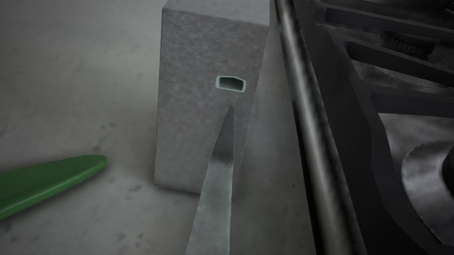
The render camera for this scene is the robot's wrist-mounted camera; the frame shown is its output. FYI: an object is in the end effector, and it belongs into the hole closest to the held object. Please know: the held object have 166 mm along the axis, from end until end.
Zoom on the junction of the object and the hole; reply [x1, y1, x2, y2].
[170, 20, 320, 170]
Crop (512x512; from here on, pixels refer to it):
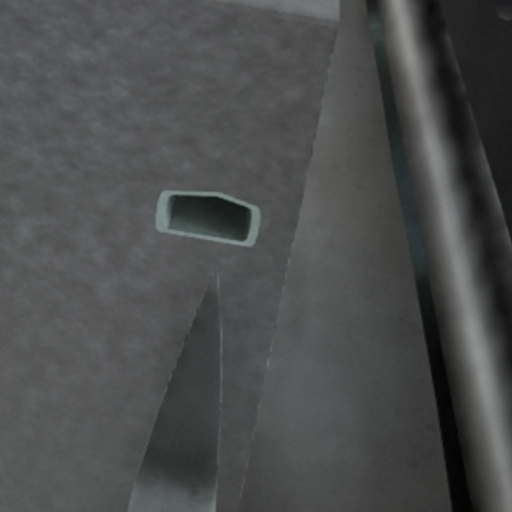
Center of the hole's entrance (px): [208, 215]
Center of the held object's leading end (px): [215, 269]
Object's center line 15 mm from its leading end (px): [200, 366]
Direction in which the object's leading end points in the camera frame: [0.09, -0.57, 0.82]
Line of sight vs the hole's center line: 27 degrees
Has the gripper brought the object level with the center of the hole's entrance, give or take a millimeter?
No
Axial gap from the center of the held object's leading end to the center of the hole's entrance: 21.5 mm
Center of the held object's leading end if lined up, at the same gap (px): [188, 322]
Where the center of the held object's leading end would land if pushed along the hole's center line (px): [232, 166]
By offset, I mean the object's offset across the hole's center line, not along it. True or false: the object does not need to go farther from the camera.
False
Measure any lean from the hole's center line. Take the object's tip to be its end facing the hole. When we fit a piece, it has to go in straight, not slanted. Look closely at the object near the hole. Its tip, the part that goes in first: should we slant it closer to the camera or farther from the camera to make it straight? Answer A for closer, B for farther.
B
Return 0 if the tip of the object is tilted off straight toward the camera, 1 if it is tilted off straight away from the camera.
0
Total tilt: 2 degrees
